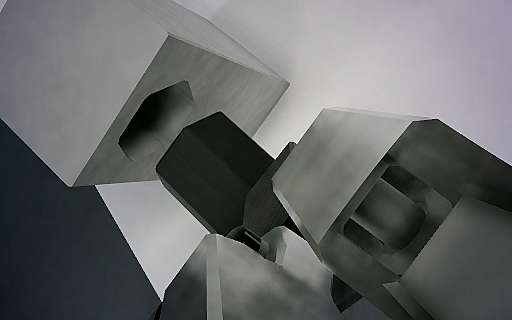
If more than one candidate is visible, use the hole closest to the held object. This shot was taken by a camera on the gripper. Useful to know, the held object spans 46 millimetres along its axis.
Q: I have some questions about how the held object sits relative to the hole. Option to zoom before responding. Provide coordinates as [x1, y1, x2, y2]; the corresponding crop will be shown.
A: [60, 20, 290, 250]
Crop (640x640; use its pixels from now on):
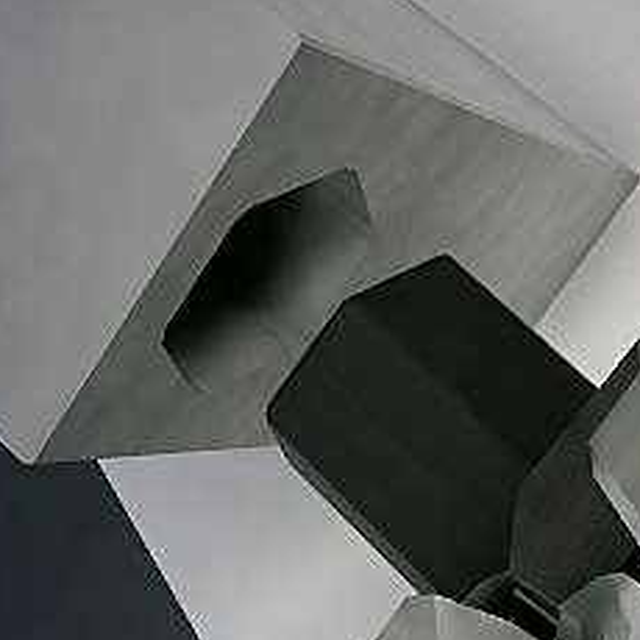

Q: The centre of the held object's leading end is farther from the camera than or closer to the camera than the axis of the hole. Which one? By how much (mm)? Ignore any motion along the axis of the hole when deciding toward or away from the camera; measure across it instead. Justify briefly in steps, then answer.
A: Leading end at [361, 354], hole at [274, 284]
Gap along the axis ≈ 10.1 mm
Pushed straight in, it lands at [278, 281]
Its miss has a component of 0.6 px farther from the camera
Scale that way ≈ 5.54 px/mm
Offset = 0.6 / 5.54 = 0.1 mm
Final answer: Farther, 0.1 mm

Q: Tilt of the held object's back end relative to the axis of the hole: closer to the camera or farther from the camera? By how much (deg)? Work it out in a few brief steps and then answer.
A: If it were straight, the held object would be seen about 67° from end-on
It's seen about 68° from end-on
Its back end leans 68 - 67 = 1° farther from the camera, so its leading end points closer to the camera
Final answer: Farther, 1 degree

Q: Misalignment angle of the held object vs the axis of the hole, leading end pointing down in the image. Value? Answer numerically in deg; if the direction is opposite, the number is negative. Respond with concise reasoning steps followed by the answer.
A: Leading end at [361, 354]
10 mm back along its center line: [446, 434]
If it were straight, that would be at [448, 431]
The difference has a component of 4.2 px down in the image
At about 12.51 px/mm, that's 4.2 / 12.51 = 0.3 mm
Its back end leans asin(0.3 / 10) = 2° that way, so its leading end points up in the image
Final answer: -2

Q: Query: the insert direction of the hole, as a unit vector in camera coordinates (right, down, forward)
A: [-0.73, -0.62, 0.29]

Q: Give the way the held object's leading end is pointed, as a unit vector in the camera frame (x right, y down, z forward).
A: [-0.71, -0.65, 0.28]
